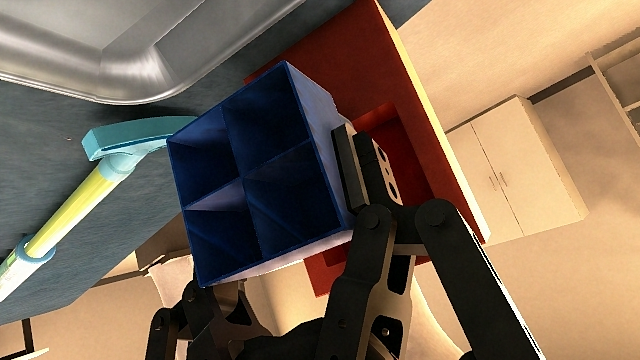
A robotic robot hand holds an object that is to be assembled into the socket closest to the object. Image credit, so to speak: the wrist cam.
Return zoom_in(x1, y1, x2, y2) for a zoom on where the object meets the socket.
zoom_in(160, 10, 510, 360)
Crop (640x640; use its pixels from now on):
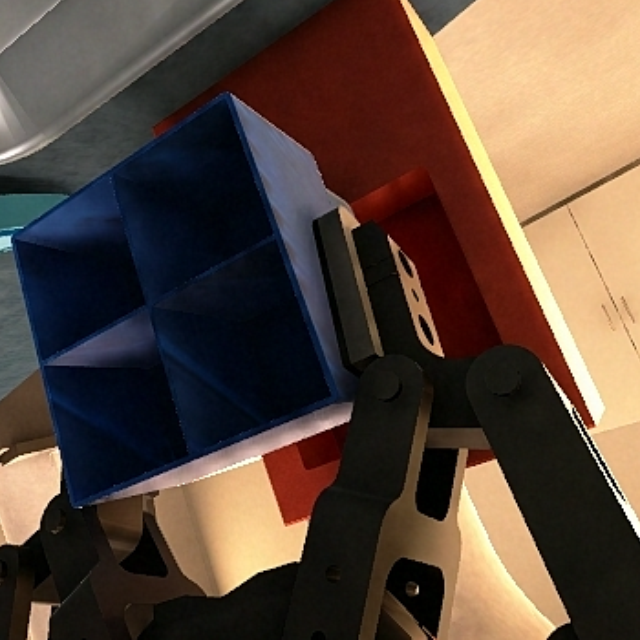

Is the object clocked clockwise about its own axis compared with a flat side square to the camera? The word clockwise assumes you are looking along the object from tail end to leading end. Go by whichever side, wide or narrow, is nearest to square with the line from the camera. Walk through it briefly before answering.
Across its leading end, its midline runs from (254, 234) to (322, 431)
Square to the camera, that would run from (304, 223) to (268, 434)
So it's rolled about 32° counterclockwise
So: No

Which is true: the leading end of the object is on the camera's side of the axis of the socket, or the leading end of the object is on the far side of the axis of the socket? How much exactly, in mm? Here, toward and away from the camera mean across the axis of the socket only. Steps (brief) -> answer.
Leading end at (286, 328), socket at (363, 322)
Gap along the axis ≈ 7.6 mm
Pushed straight in, it lands at (299, 329)
Its miss has a component of 63.2 px away from the camera
Scale that way ≈ 3.22 px/mm
Offset = 63.2 / 3.22 = 19.6 mm
So: Far side, 19.6 mm

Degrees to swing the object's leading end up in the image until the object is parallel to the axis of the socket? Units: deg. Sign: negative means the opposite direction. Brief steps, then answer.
Leading end at (286, 328)
50 mm back along its center line: (177, 310)
If it were straight, that would be at (174, 323)
The difference has a component of 13.3 px up in the image
At about 4.73 px/mm, that's 13.3 / 4.73 = 2.8 mm
Its tail end leans asin(2.8 / 50) = 3° that way, so its leading end points down in the image
So: +3

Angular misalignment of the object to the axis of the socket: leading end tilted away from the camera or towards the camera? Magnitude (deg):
Away, 1 degree
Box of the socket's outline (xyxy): [234, 163, 524, 471]
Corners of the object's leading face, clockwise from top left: (175, 278), (342, 185), (424, 391), (232, 466)
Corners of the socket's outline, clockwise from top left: (234, 267), (424, 163), (524, 392), (305, 471)
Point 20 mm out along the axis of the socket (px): (333, 320)
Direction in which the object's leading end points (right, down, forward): [0.45, 0.10, 0.88]
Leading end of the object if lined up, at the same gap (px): (352, 322)
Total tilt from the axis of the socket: 3 degrees
